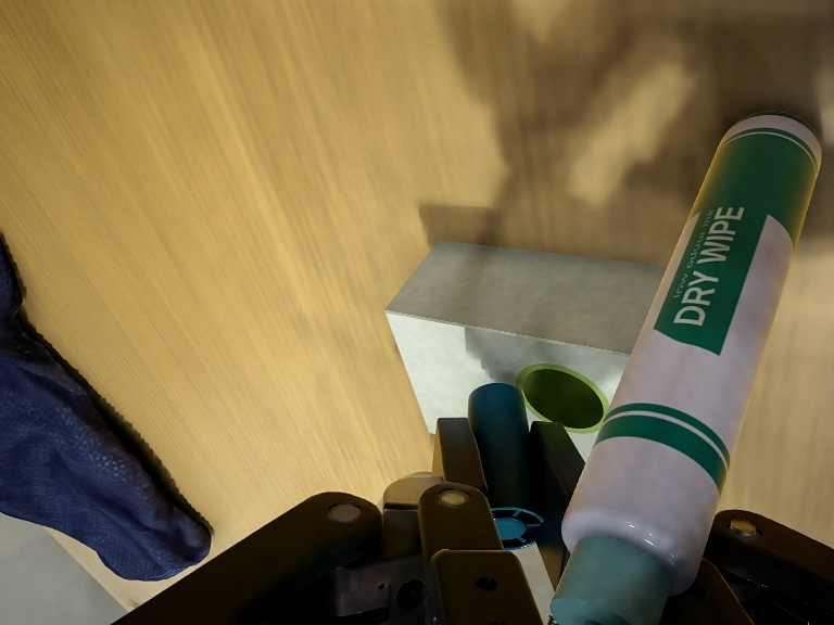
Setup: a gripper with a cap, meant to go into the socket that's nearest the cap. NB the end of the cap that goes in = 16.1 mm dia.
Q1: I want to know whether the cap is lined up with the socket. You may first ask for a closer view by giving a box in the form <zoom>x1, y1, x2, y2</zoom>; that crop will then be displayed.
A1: <zoom>270, 225, 670, 625</zoom>
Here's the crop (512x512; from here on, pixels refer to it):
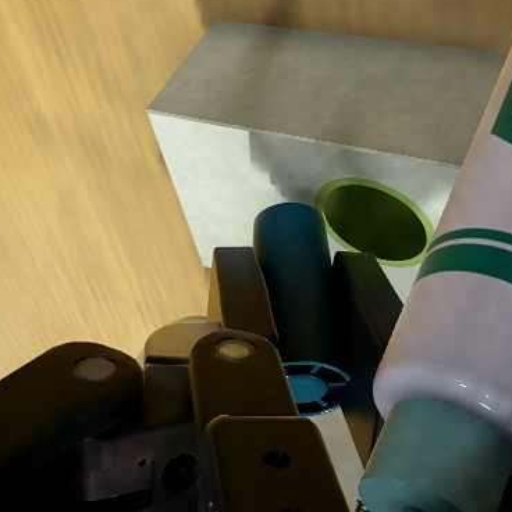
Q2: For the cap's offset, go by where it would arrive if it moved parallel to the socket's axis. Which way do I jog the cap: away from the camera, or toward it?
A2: toward
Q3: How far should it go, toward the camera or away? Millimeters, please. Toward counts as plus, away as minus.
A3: +3 mm
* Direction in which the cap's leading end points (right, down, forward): [0.03, -0.70, 0.72]
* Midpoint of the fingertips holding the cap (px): [287, 300]
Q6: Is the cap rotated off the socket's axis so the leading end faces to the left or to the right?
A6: Left
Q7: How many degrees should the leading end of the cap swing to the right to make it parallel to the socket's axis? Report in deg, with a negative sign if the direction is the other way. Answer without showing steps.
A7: 25.7
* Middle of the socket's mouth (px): [373, 223]
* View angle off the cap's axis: 51.2°
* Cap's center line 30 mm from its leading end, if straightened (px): [217, 348]
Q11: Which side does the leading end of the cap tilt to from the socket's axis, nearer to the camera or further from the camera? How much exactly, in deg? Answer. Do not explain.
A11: Further, 8.6°
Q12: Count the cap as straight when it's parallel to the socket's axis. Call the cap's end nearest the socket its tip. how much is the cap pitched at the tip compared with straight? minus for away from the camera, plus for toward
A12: -8.6°
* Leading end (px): [288, 224]
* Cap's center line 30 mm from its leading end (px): [297, 362]
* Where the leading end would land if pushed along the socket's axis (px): [304, 196]
